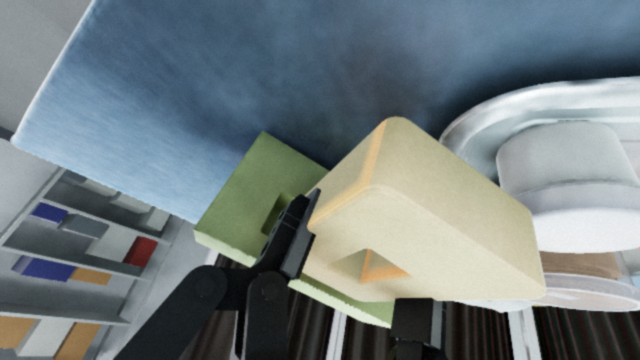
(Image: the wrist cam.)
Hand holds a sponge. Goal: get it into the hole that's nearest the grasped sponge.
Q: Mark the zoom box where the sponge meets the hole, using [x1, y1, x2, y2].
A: [180, 40, 500, 360]
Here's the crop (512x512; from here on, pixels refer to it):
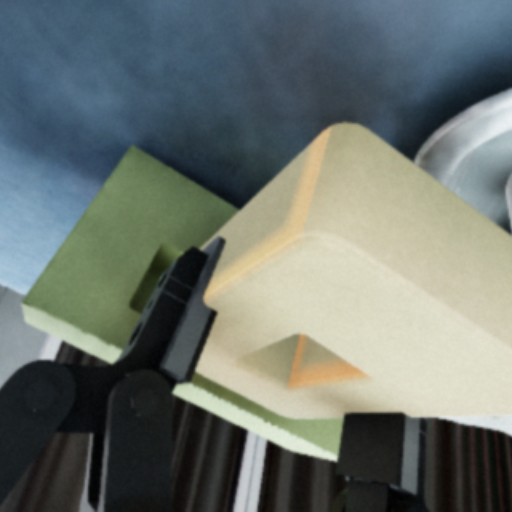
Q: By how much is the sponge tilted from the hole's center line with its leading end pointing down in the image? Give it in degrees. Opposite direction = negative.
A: 1
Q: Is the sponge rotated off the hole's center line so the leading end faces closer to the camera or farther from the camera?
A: Closer
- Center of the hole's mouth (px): x=218, y=311
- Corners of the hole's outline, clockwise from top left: x=162, y=240, x=295, y=315, x=275, y=383, x=127, y=306
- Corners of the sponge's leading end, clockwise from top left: x=175, y=275, x=299, y=346, x=282, y=417, x=142, y=345
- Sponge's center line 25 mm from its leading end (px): x=261, y=335
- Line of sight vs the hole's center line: 25 degrees
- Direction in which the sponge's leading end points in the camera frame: [-0.45, 0.40, 0.80]
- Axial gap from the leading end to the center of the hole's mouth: 4 mm
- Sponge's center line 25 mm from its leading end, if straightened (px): x=258, y=338
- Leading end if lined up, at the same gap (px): x=222, y=309
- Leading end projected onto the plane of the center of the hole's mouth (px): x=224, y=347
